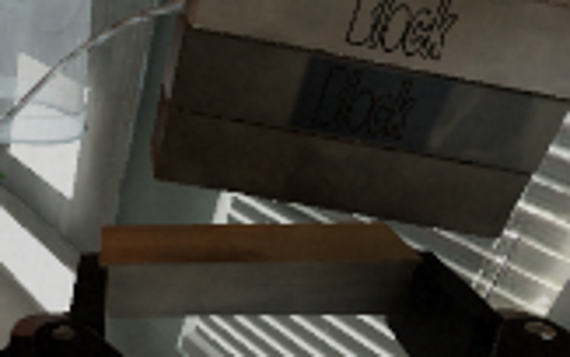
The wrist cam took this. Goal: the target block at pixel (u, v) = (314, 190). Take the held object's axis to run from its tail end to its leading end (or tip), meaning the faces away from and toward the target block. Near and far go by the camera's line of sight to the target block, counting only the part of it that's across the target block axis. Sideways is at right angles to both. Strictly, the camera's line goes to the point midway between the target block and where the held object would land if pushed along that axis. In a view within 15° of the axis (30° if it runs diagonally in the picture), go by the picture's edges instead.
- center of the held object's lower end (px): (250, 241)
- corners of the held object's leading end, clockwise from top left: (101, 224), (386, 220), (425, 259), (98, 263)
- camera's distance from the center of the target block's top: 15.3 cm
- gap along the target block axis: 17.6 mm
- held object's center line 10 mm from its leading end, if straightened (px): (239, 276)
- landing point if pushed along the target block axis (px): (272, 173)
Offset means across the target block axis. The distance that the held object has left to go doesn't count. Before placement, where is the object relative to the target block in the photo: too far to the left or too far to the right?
It's too far to the left.
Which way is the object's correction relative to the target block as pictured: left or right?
Right
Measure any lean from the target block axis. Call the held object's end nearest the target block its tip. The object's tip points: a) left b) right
a
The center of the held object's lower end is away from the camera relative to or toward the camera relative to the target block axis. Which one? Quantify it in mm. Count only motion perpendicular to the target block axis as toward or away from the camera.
Hard to tell from this view: probably between 2.0 mm toward and 10.0 mm away. I'd look again from closer, or from another side.
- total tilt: 11°
